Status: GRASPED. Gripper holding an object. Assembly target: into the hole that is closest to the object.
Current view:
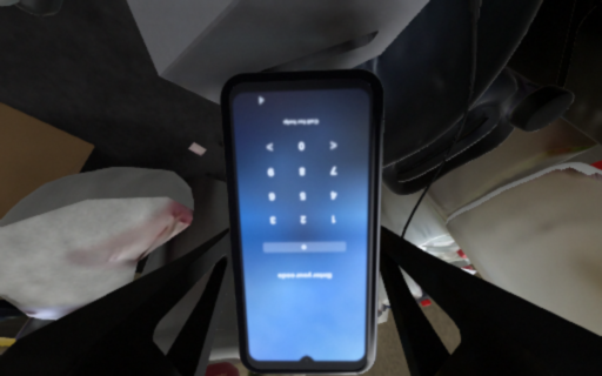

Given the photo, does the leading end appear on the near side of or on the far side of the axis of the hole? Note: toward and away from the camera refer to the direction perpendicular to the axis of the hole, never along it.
Near side
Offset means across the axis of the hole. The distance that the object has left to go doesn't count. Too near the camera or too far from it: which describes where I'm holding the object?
Too near the camera.
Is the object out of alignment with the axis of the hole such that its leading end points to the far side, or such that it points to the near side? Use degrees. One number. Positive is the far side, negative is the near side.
7
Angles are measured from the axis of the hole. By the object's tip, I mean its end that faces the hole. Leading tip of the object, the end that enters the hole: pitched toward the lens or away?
Away
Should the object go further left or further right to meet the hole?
right
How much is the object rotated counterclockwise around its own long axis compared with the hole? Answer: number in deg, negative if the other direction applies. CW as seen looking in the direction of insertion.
1
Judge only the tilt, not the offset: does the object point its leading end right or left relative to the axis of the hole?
Right
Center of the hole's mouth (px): [300, 62]
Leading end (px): [300, 73]
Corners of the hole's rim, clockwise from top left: [225, 83], [380, 29], [370, 44], [234, 90]
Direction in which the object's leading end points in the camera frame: [-0.03, -0.99, -0.13]
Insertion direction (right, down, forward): [-0.29, -0.93, -0.22]
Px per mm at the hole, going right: 1.8
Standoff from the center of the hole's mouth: 10 mm
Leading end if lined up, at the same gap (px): [305, 80]
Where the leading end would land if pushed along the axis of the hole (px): [294, 52]
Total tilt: 17°
